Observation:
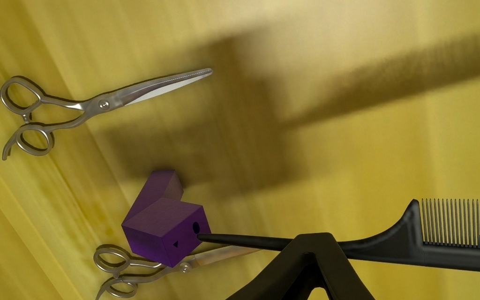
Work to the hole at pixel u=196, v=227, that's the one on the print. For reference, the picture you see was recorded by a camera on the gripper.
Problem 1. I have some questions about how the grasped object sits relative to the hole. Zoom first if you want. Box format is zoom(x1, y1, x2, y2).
zoom(120, 130, 290, 300)
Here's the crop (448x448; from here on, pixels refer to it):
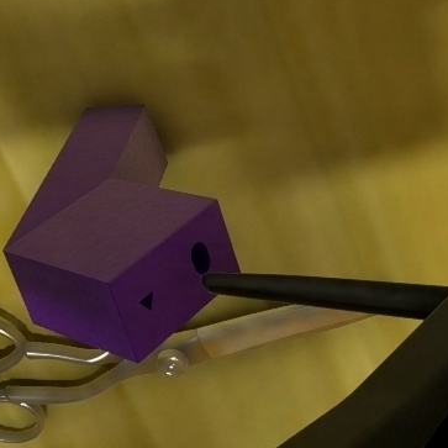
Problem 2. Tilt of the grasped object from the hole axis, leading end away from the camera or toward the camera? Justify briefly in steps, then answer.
Leading end at (203, 282)
30 mm back along its center line: (343, 294)
If it were straight, that would be at (326, 316)
The difference has a component of 14.9 px away from the camera
At about 3.59 px/mm, that's 14.9 / 3.59 = 4.2 mm
Its tail end leans asin(4.2 / 30) = 8° that way, so its leading end points toward the camera
So: toward
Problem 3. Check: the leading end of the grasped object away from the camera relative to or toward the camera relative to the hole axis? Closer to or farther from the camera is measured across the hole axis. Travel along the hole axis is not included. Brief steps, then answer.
Leading end at (203, 282), hole at (200, 258)
Gap along the axis ≈ 19.7 mm
Pushed straight in, it lands at (135, 263)
Its miss has a component of 61.3 px toward the camera
Scale that way ≈ 3.55 px/mm
Offset = 61.3 / 3.55 = 17.3 mm
So: toward
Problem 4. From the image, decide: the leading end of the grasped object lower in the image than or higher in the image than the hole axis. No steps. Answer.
lower
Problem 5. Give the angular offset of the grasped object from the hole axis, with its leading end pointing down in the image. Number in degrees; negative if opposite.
+8
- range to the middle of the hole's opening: 21.8 cm
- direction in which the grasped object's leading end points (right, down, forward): [-0.86, 0.05, 0.51]
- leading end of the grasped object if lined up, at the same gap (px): (268, 275)
